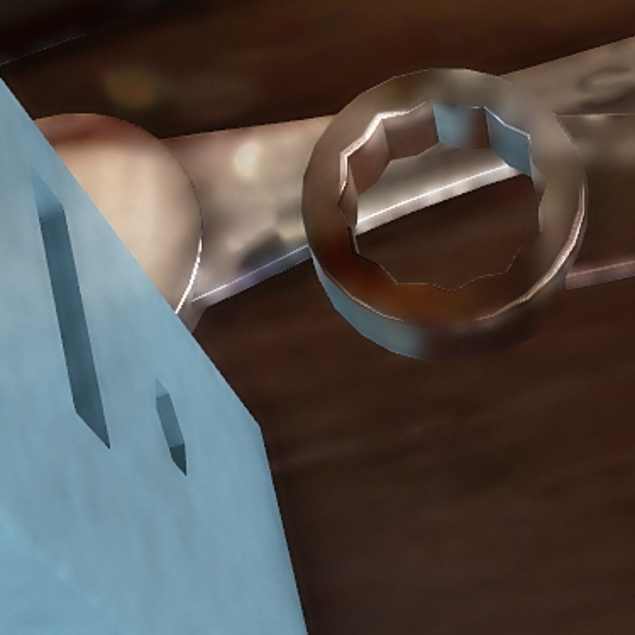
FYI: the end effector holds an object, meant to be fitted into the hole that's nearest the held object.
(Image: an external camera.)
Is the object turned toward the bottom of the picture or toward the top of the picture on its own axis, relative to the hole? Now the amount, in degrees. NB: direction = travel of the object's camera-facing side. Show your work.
Across its leading end, its midline runs from [302, 176] to [310, 283]
Matched to the hole, that would run from [302, 177] to [310, 283]
So it's rolled about 0°
Final answer: 0 deg
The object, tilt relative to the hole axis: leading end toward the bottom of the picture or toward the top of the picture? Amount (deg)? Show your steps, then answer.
Leading end at [306, 229]
30 mm back along its center line: [590, 197]
If it were straight, that would be at [579, 147]
The difference has a component of 51.5 px toward the bottom of the picture
At about 9.61 px/mm, that's 51.5 / 9.61 = 5.4 mm
Its rear end leans asin(5.4 / 30) = 10° that way, so its leading end points toward the top of the picture
Final answer: Up, 10 deg
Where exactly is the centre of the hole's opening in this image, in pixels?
[69, 304]
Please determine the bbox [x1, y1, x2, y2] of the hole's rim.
[27, 159, 111, 451]
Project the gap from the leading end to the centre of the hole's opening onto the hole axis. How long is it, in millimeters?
26.8 mm
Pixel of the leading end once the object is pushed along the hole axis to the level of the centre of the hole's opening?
[71, 300]
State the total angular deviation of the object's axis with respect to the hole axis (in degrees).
10 deg
